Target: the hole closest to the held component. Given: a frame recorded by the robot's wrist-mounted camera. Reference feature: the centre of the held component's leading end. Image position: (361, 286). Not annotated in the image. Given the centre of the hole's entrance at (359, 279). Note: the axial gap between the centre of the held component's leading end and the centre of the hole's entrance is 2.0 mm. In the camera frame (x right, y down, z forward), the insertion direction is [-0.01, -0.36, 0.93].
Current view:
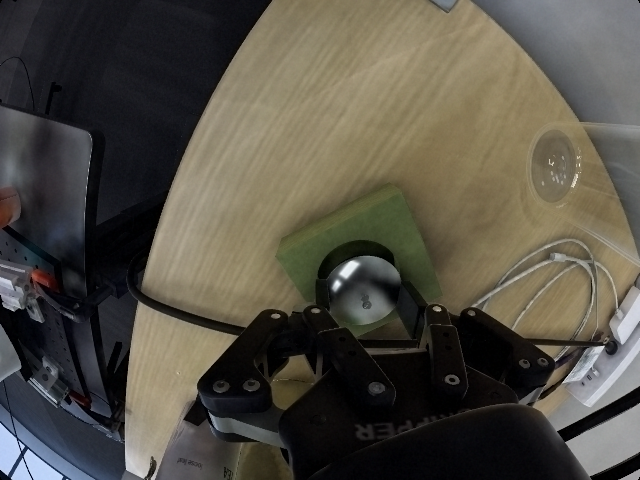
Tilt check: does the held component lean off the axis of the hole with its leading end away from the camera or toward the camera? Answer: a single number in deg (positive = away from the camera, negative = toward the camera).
1
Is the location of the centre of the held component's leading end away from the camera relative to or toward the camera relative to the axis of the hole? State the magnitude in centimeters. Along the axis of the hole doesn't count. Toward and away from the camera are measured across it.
Away, 0.48 cm
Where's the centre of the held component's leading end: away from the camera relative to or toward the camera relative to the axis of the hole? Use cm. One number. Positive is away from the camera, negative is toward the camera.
0.48
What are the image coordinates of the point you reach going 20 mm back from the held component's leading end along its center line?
(366, 303)
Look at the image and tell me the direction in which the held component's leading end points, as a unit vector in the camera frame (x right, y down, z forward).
[-0.02, -0.34, 0.94]
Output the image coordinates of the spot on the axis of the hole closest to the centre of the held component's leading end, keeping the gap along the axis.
(359, 280)
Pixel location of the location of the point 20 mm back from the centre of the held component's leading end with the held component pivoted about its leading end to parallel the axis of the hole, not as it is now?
(366, 304)
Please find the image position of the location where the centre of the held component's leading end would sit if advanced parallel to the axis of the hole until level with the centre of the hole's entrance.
(360, 285)
